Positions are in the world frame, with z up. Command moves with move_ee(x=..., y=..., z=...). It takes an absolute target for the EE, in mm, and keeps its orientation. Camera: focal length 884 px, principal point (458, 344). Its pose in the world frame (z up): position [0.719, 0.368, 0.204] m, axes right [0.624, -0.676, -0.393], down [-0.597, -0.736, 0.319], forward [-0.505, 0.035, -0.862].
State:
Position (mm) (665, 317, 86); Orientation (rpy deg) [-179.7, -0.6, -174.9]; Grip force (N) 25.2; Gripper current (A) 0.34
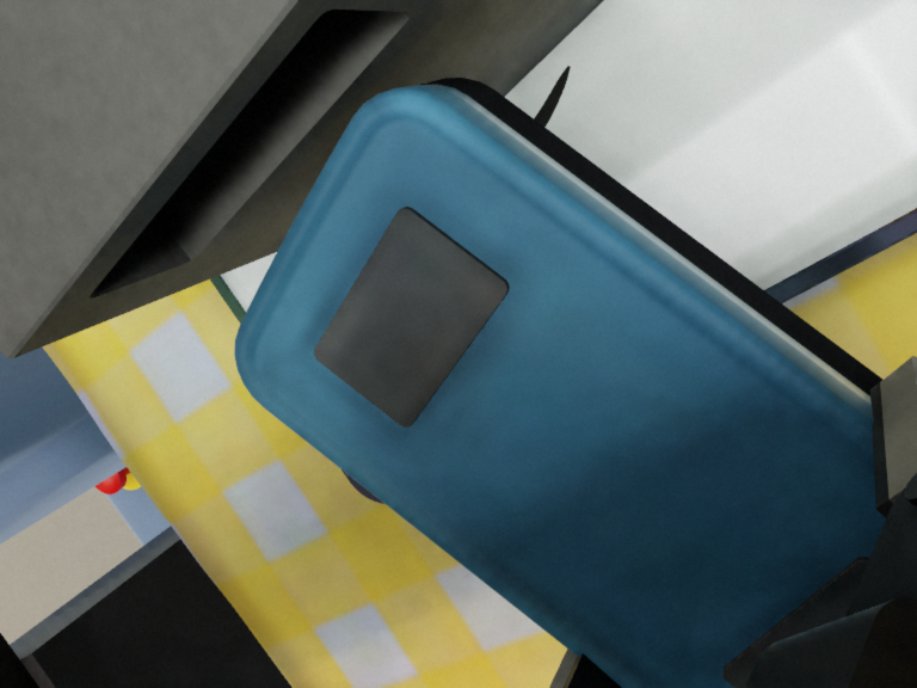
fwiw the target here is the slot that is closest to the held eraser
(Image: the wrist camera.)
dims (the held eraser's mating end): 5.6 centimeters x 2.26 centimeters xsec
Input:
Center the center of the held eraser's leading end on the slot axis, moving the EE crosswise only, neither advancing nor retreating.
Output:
move_ee(x=668, y=317, z=98)
